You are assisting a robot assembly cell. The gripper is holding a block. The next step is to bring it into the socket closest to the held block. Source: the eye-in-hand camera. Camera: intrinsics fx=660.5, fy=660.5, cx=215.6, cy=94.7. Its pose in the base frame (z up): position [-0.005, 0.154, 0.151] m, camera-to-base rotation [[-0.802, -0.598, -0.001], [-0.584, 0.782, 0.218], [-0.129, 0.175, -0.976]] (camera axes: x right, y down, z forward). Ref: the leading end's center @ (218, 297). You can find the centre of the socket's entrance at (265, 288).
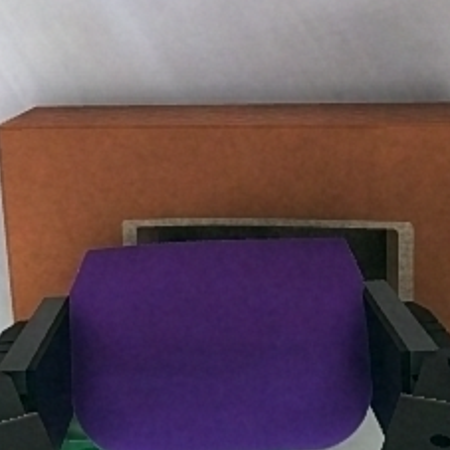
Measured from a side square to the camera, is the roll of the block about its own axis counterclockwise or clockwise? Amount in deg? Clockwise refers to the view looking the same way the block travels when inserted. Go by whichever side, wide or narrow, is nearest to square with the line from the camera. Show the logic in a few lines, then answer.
Across its leading end, its midline runs from (90, 302) to (345, 291)
Square to the camera, that would run from (90, 303) to (345, 291)
So it's rolled about 0°
Final answer: 0°
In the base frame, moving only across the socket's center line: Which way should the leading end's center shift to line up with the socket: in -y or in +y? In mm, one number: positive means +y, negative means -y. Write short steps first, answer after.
Move right ≈ 11.0 mm, along [-0.90, -0.44, 0.00]
Move away from the camera ≈ -2.4 mm, along [-0.44, 0.90, 0.00]
y: 11.0 × -0.44 + -2.4 × 0.9 = -7.0 mm
Final answer: -7.0
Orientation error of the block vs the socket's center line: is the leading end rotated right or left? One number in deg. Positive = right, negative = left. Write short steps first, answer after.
Leading end at (218, 297)
30 mm back along its center line: (221, 377)
If it were straight, that would be at (199, 368)
The difference has a component of 23.8 px right
At about 5.0 px/mm, that's 23.8 / 5.0 = 4.8 mm
Its rear end leans asin(4.8 / 30) = 9° that way, so its leading end points left
Final answer: -9
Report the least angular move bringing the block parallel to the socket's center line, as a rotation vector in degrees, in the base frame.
[-2, 9, 0]
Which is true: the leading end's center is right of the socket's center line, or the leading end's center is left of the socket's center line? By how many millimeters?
11.0 mm left
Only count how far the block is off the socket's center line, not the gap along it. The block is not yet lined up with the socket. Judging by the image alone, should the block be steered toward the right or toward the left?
Toward the right
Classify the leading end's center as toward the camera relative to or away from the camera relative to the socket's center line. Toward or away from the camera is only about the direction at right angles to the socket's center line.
away
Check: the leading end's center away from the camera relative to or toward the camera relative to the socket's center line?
away
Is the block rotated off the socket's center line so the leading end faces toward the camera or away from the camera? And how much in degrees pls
2° toward
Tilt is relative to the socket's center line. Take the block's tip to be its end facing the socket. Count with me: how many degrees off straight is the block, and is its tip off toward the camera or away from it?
2 degrees, toward the camera.
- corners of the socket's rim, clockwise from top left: (135, 223), (399, 227), (398, 354), (142, 344)
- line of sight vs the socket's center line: 27°
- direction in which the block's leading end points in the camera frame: [-0.02, -0.24, 0.97]
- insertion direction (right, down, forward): [0.13, -0.17, 0.98]
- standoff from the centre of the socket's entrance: 5.1 mm
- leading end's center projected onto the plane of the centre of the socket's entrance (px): (220, 287)
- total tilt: 9°
